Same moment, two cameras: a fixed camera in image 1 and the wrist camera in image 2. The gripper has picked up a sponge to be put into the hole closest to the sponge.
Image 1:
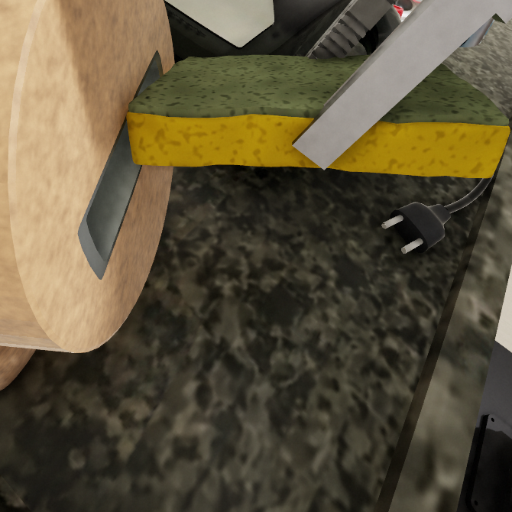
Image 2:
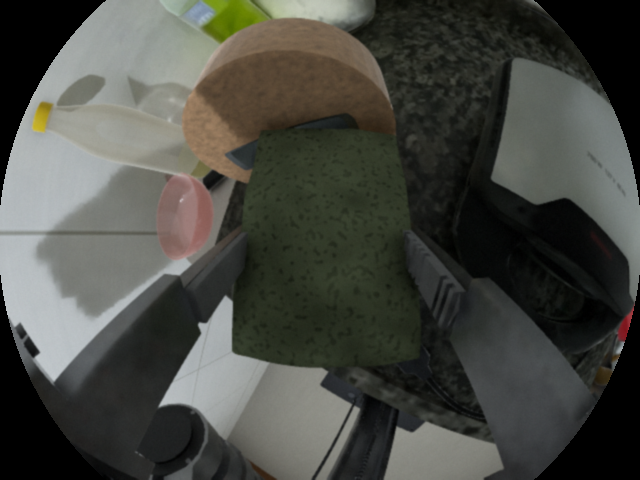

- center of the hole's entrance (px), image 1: [133, 146]
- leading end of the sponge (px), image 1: [162, 99]
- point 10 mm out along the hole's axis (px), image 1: [162, 148]
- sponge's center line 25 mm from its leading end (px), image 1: [227, 100]
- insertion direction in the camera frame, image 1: [-1.00, -0.09, 0.02]
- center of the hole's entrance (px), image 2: [287, 144]
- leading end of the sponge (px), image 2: [327, 138]
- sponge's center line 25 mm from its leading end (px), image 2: [327, 175]
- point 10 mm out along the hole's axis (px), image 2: [286, 158]
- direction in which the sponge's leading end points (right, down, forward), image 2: [0.02, -0.96, 0.28]
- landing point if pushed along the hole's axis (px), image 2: [327, 133]
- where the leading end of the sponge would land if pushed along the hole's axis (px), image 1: [152, 98]

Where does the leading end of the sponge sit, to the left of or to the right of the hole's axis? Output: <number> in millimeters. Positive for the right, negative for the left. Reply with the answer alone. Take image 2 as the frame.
23

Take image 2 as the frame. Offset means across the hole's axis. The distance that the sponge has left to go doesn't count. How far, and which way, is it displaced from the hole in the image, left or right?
23 mm right

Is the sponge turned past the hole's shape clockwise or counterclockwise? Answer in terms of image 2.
clockwise

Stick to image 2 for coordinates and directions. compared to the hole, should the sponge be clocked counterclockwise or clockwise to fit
counterclockwise

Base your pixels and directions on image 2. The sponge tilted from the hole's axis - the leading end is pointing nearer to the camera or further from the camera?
further

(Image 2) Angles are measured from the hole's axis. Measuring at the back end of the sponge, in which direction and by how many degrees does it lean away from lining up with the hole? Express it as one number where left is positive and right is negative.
+2°

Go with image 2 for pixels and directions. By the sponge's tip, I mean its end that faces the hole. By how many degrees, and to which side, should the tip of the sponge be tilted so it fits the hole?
2° to the left

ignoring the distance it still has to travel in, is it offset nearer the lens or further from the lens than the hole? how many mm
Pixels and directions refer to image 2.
nearer the lens, 11 mm

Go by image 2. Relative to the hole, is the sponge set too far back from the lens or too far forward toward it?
Too far forward toward the lens, 11 mm.

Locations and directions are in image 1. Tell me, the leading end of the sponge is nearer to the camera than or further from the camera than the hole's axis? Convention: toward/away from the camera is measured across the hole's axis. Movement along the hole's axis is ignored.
further

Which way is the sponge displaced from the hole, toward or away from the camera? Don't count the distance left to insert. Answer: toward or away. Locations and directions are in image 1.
away
